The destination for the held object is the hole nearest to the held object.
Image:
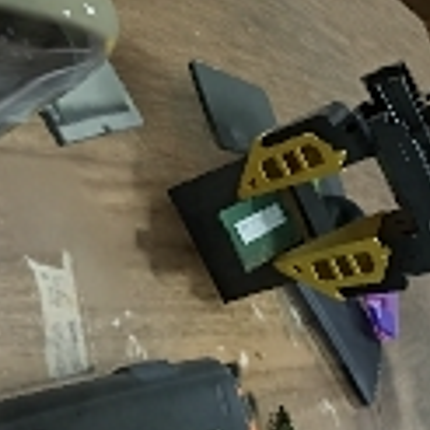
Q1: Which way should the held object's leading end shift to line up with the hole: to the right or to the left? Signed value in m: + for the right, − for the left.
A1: 0.0015
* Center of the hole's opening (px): (293, 211)
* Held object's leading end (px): (289, 212)
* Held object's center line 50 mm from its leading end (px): (249, 233)
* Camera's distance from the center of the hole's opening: 46.6 cm
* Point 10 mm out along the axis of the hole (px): (286, 215)
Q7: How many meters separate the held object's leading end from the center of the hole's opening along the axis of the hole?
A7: Hard to tell from this far: probably 0.0000 to 0.0190 m. A closer look would help.
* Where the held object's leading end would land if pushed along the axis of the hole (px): (290, 212)
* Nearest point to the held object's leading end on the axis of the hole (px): (292, 212)
